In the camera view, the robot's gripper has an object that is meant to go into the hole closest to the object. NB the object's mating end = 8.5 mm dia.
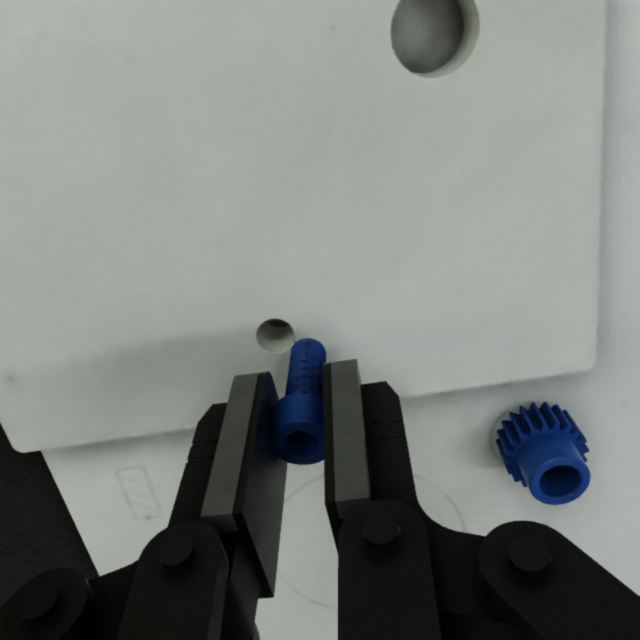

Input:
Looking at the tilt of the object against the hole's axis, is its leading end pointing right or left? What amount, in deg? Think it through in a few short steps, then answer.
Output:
Leading end at (308, 351)
20 mm back along its center line: (304, 415)
If it were straight, that would be at (306, 399)
The difference has a component of 0.4 px left
At about 4.9 px/mm, that's 0.4 / 4.9 = 0.1 mm
Its tail end leans asin(0.1 / 20) = 0° that way
Answer: 0 degrees

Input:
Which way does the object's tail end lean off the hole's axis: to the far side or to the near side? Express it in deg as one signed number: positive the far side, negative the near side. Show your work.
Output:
If it were straight, the object would be seen about 29° from end-on
It's seen about 41° from end-on
Its tail end leans 41 - 29 = 12° to the far side, so its leading end points to the near side
Answer: 12

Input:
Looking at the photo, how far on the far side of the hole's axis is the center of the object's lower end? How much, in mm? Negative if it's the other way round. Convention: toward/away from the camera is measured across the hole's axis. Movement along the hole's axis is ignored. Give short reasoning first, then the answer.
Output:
Leading end at (308, 351), hole at (275, 336)
Gap along the axis ≈ 4.9 mm
Pushed straight in, it lands at (309, 342)
Its miss has a component of 2.4 px to the far side
Scale that way ≈ 3.71 px/mm
Offset = 2.4 / 3.71 = 0.6 mm
Answer: 0.6

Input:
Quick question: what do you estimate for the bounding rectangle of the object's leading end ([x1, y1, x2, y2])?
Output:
[290, 338, 326, 365]

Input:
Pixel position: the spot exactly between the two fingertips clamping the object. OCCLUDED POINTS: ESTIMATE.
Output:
(303, 424)

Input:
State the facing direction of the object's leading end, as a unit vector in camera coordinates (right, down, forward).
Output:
[0.03, -0.61, 0.79]

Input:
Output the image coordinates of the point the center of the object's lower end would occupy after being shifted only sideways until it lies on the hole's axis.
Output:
(273, 346)
